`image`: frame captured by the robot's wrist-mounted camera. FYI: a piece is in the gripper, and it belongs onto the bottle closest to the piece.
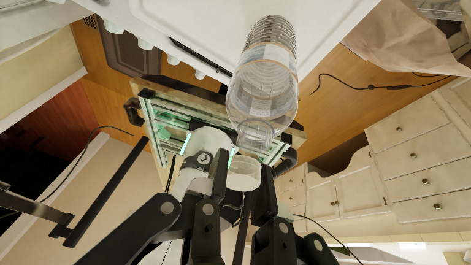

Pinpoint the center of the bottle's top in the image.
(253, 144)
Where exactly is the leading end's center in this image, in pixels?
(241, 166)
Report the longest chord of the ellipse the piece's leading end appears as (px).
39
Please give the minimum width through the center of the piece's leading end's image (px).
20
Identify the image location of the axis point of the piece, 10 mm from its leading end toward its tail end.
(240, 178)
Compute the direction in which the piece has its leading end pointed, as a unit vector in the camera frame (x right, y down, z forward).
[0.12, -0.74, 0.66]
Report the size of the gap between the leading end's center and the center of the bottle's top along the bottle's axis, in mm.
12.8
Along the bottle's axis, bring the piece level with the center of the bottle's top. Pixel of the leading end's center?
(244, 151)
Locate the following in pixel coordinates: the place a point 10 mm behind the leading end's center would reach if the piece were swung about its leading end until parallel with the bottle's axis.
(239, 178)
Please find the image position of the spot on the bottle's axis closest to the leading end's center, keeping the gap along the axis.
(250, 159)
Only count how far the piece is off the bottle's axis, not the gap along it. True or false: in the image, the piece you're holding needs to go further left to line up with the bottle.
False
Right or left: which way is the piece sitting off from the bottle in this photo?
left
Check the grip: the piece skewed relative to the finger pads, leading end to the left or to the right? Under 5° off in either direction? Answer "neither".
neither
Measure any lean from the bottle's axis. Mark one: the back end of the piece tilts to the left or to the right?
right
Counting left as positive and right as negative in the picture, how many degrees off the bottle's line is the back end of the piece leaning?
-5°
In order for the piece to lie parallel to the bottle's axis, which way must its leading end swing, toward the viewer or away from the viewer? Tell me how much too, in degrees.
1° toward
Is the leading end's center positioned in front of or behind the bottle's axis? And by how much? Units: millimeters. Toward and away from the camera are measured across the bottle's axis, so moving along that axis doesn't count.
10.9 mm behind
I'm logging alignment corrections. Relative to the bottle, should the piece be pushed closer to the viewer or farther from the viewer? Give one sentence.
It should be pushed closer to the viewer.
